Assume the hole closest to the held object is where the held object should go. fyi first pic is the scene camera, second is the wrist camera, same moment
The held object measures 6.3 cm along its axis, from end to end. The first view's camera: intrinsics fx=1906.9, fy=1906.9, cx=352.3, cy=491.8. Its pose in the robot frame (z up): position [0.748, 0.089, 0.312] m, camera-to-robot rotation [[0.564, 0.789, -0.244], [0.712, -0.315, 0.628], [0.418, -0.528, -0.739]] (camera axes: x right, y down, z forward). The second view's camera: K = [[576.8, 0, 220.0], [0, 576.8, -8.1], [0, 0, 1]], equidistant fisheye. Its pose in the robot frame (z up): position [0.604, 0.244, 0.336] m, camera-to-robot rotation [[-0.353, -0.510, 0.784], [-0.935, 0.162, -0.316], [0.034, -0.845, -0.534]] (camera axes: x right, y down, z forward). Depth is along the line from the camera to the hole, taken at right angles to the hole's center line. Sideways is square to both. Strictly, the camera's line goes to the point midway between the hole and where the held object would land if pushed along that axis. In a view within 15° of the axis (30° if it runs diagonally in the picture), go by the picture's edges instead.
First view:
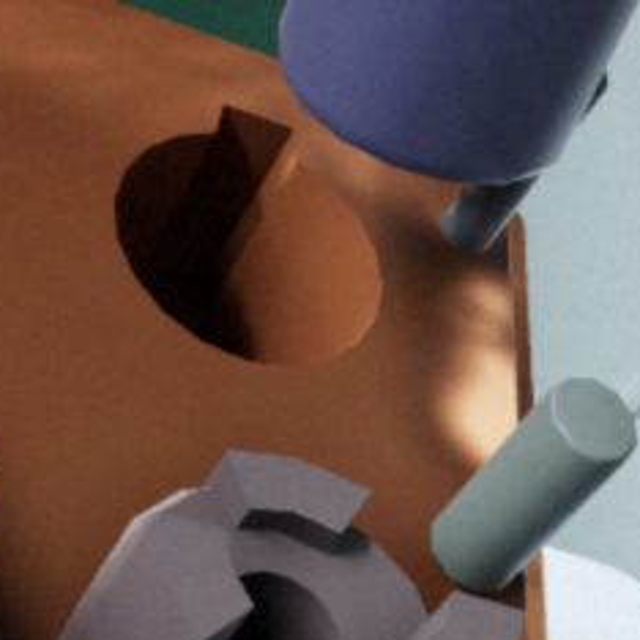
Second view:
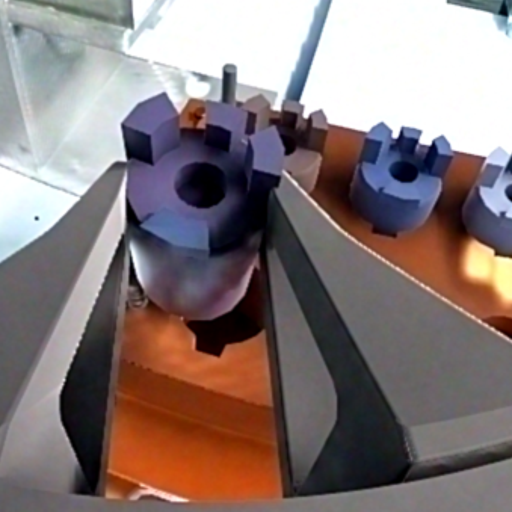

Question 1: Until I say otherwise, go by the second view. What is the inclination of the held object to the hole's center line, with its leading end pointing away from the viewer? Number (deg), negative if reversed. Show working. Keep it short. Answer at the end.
Leading end at (193, 270)
50 mm back along its center line: (196, 186)
If it were straight, that would be at (194, 144)
The difference has a component of 38.6 px toward the viewer
At about 3.9 px/mm, that's 38.6 / 3.9 = 9.9 mm
Its top leans asin(9.9 / 50) = 11° that way, so its leading end points away from the viewer
Final answer: 11
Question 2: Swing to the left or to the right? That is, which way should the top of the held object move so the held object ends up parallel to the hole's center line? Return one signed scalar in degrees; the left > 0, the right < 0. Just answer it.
1
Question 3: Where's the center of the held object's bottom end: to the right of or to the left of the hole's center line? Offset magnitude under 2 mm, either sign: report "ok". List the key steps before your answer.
Leading end at (193, 270), hole at (224, 305)
Gap along the axis ≈ 20.9 mm
Pushed straight in, it lands at (193, 304)
Its miss has a component of 30.5 px to the left
Scale that way ≈ 3.47 px/mm
Offset = 30.5 / 3.47 = 8.8 mm
Final answer: left
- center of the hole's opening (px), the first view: (251, 230)
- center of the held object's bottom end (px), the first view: (418, 97)
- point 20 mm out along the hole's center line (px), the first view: (333, 94)
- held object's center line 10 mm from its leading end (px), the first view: (458, 7)
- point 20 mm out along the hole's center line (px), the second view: (227, 272)
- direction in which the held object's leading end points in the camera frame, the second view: [-0.05, 0.72, 0.69]
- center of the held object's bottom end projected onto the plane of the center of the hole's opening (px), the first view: (328, 235)
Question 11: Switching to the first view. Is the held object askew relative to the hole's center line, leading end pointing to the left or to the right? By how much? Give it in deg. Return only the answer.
right, 8°
